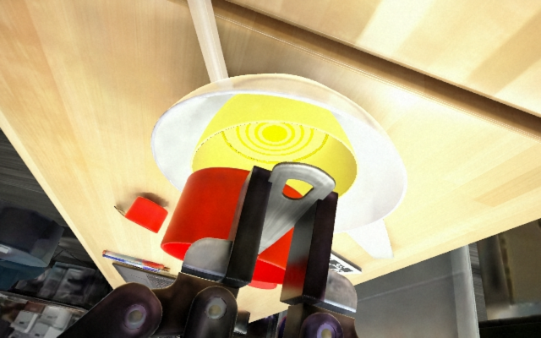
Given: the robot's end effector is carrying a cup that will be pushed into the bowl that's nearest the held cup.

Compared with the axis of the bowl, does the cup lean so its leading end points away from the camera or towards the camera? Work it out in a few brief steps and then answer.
If it were straight, the cup would be seen about 63° from end-on
It's seen about 69° from end-on
Its back end leans 69 - 63 = 6° away from the camera, so its leading end points towards the camera
=> Towards
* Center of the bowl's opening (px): (273, 183)
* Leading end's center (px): (248, 195)
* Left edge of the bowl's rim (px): (155, 155)
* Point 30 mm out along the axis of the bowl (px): (265, 221)
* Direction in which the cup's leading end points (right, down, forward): [0.22, -0.87, 0.45]
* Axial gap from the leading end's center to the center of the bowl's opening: 14.3 mm
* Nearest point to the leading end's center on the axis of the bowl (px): (269, 200)
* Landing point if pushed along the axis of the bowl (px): (253, 178)
